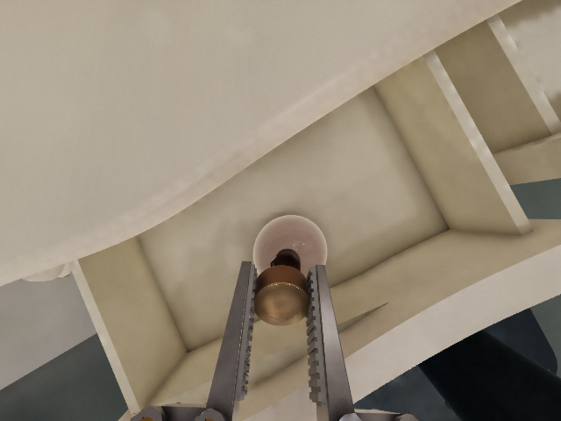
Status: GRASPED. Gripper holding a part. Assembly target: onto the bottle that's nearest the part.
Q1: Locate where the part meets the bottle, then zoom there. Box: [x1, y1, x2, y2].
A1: [240, 250, 340, 350]
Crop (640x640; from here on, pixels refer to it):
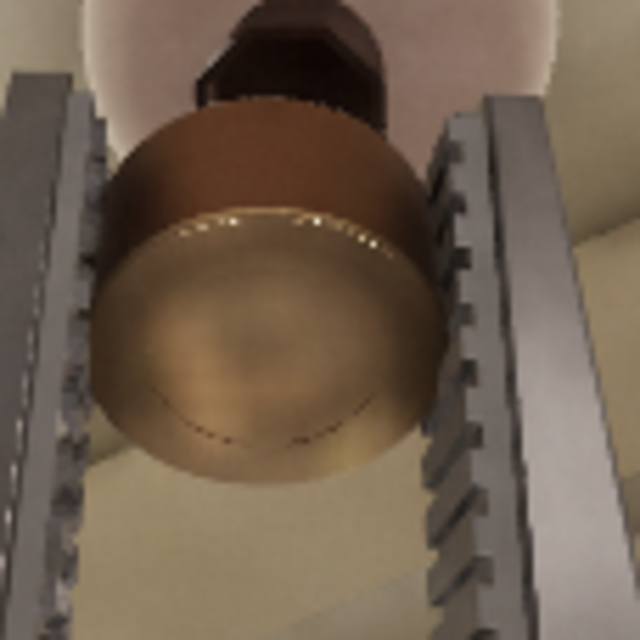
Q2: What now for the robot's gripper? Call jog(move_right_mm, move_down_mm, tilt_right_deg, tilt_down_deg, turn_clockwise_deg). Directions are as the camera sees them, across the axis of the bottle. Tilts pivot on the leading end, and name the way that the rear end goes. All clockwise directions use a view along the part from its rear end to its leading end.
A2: jog(-0.4, 0.4, -5, -25, 0)
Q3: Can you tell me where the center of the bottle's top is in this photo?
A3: (289, 121)
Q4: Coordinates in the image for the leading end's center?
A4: (264, 229)
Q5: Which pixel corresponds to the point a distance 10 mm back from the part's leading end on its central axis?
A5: (265, 317)
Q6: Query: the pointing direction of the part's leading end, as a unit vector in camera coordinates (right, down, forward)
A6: [0.00, -0.40, 0.92]
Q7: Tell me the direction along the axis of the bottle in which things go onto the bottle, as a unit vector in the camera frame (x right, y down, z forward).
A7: [0.09, 0.02, 1.00]
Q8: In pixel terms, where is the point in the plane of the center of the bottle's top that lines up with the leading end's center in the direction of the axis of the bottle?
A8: (293, 118)
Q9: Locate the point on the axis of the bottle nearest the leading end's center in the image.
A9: (260, 233)
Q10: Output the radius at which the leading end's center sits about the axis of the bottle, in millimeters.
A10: 0.6 mm
